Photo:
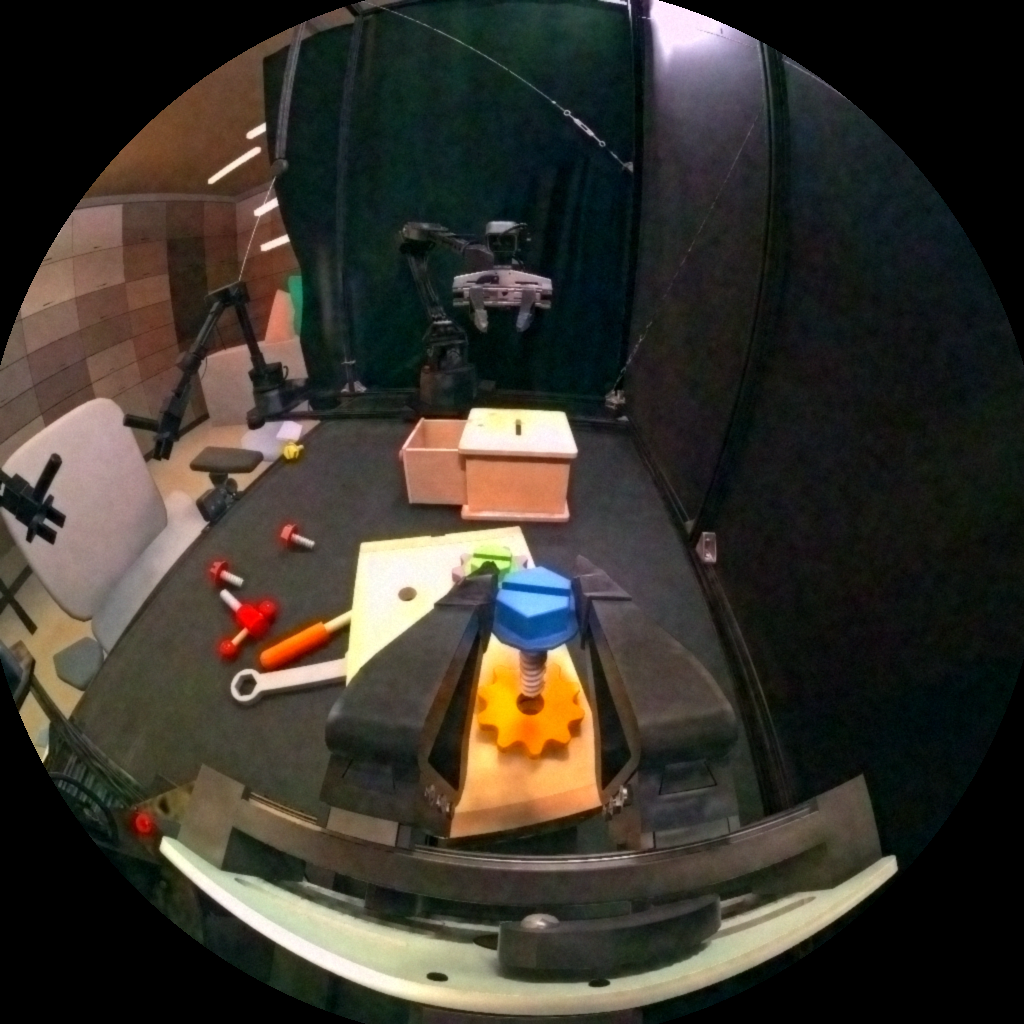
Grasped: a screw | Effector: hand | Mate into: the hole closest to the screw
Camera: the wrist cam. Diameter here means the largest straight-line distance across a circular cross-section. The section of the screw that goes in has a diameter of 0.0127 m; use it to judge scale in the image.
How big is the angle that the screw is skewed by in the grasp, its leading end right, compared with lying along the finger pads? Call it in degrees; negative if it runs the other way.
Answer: 0
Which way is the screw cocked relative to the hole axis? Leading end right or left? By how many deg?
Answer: right, 5°
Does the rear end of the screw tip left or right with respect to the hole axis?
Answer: left
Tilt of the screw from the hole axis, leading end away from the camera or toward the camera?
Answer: toward
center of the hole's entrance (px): [530, 702]
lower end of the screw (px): [532, 687]
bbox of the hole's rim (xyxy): [516, 690, 544, 715]
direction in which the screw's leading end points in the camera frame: [0.02, 0.88, 0.47]
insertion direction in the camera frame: [-0.03, 0.81, 0.58]
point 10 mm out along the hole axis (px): [531, 694]
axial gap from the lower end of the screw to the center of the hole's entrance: 16.7 mm
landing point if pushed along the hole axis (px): [529, 702]
